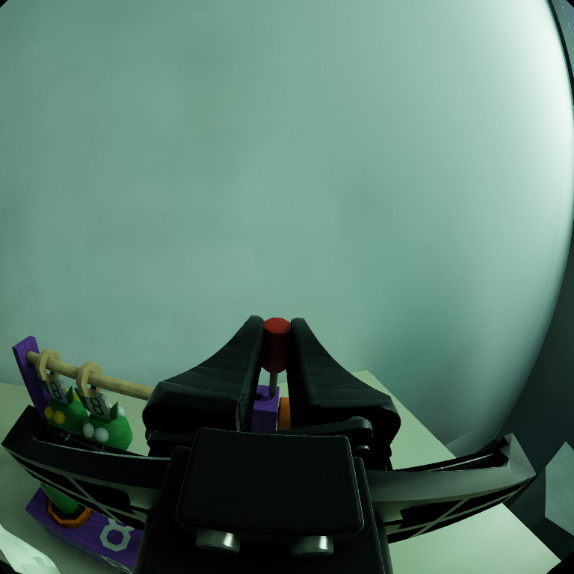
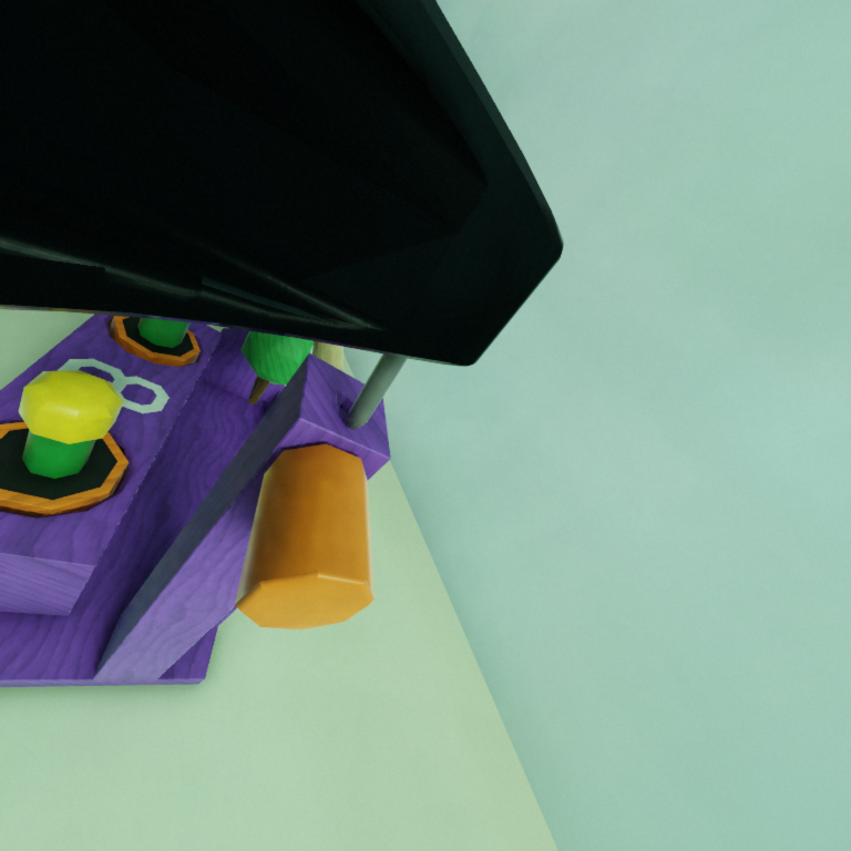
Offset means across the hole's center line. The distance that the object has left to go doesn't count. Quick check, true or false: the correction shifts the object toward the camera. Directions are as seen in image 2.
False
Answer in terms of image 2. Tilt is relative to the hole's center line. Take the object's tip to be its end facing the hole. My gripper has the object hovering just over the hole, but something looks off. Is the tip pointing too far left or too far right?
Too far right.
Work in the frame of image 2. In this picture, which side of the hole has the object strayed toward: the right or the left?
It has strayed toward the right.
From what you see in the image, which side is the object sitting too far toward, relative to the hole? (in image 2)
The right
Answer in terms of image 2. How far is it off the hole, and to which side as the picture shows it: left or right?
4 mm to the right
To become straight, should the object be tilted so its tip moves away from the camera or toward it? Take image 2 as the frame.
It should be tilted so its tip moves toward the camera.
